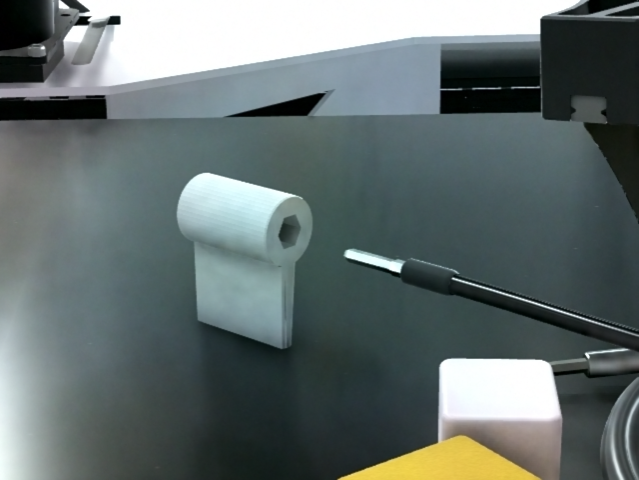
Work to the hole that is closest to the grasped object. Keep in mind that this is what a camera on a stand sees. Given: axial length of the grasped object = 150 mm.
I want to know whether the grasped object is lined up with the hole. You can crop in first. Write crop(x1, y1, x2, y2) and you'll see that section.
crop(200, 110, 430, 340)
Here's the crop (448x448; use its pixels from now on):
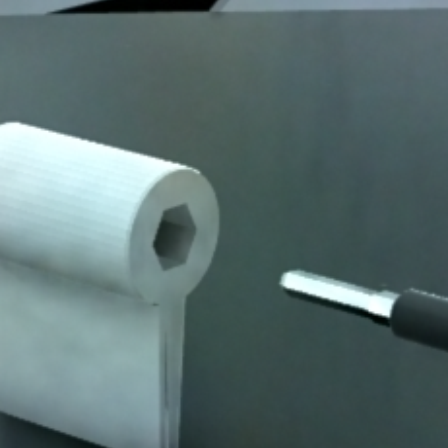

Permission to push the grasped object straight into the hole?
Yes. It's lined up and straight, so guide it straight in.
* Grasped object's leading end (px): (286, 281)
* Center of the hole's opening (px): (174, 237)
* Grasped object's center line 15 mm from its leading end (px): (370, 304)
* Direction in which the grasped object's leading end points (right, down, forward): [-0.77, -0.21, 0.60]
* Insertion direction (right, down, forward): [-0.77, -0.21, 0.60]
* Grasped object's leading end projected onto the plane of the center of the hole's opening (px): (172, 249)
